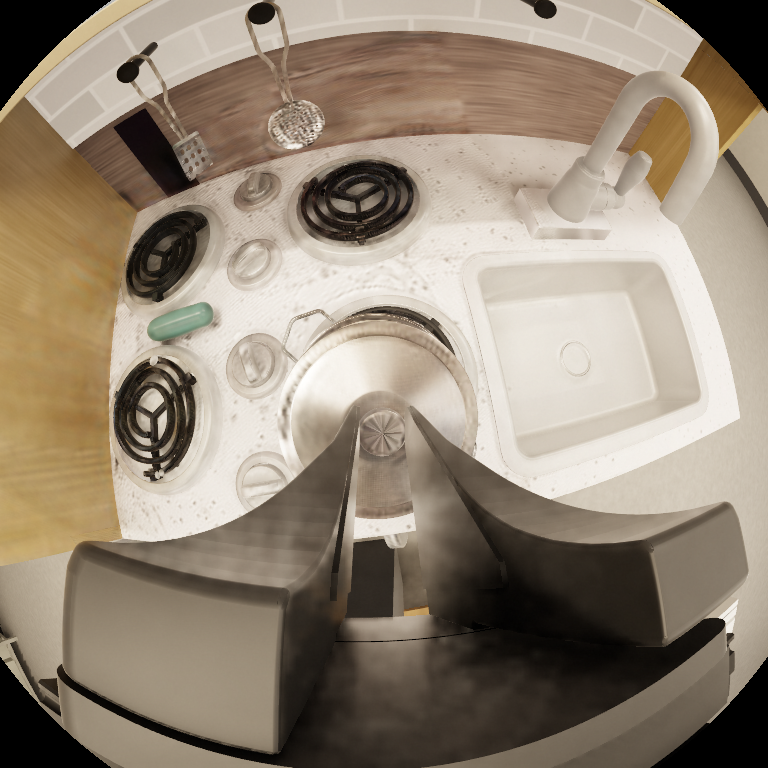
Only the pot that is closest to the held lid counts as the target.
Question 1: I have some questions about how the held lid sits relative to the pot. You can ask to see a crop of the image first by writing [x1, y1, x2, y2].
[210, 280, 560, 630]
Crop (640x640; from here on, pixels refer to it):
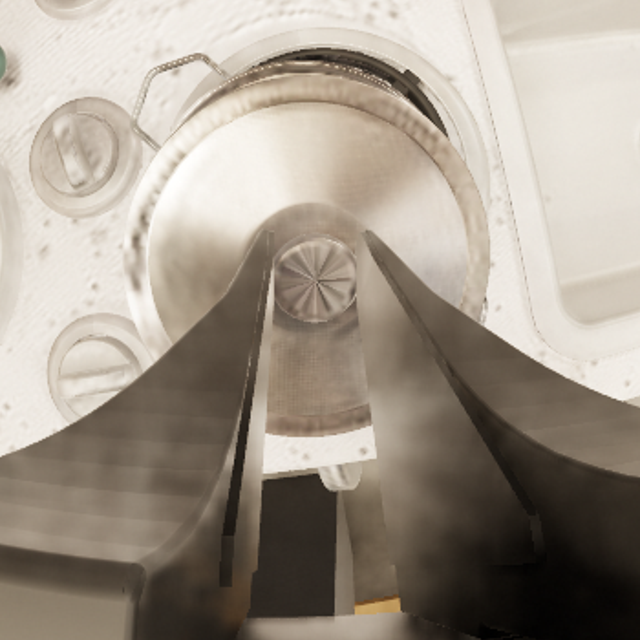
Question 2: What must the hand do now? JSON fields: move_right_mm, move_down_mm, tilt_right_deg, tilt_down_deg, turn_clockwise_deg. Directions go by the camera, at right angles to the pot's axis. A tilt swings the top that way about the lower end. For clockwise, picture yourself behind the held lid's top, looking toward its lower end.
{"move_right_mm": -5.3, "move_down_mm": -19.2, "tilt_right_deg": -7, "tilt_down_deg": -14, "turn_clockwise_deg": 0}
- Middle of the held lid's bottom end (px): x=310, y=266
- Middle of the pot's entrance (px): x=299, y=211
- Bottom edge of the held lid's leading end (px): x=307, y=436
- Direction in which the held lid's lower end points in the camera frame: [-0.08, -0.06, 0.99]
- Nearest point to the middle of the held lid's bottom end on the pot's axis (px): x=289, y=190
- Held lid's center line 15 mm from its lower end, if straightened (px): x=306, y=262
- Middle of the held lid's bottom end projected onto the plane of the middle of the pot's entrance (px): x=316, y=272
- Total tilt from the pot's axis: 16°
